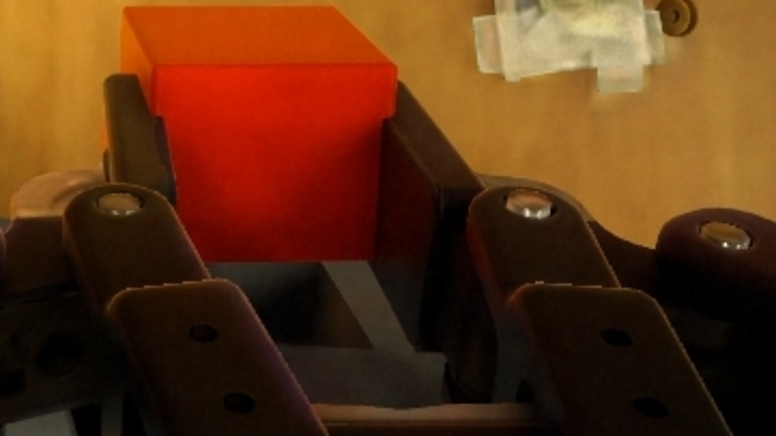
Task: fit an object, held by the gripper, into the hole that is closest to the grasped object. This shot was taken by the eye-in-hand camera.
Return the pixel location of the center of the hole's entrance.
(234, 294)
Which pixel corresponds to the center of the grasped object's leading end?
(240, 214)
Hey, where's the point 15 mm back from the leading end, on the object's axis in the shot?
(246, 119)
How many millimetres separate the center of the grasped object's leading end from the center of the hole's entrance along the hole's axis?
15 mm
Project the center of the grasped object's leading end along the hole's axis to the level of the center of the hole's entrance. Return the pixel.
(230, 312)
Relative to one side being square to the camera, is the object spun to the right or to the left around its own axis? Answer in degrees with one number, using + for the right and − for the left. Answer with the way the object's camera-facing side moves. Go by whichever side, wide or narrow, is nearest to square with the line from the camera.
13
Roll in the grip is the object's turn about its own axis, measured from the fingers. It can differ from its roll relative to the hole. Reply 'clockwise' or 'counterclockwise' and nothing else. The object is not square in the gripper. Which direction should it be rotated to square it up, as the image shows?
clockwise
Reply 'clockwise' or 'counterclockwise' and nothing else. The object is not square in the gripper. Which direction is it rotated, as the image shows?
counterclockwise
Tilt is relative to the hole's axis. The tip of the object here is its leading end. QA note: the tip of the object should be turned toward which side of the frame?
Left
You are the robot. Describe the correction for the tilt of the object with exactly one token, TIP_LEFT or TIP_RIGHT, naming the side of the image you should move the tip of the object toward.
TIP_LEFT
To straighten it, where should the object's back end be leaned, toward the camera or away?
It should be leaned away from the camera.
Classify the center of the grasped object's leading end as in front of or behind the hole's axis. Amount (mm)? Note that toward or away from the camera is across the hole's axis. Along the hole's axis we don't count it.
7 mm in front
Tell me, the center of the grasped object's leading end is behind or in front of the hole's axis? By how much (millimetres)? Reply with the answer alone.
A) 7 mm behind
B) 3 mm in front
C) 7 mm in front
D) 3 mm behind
C
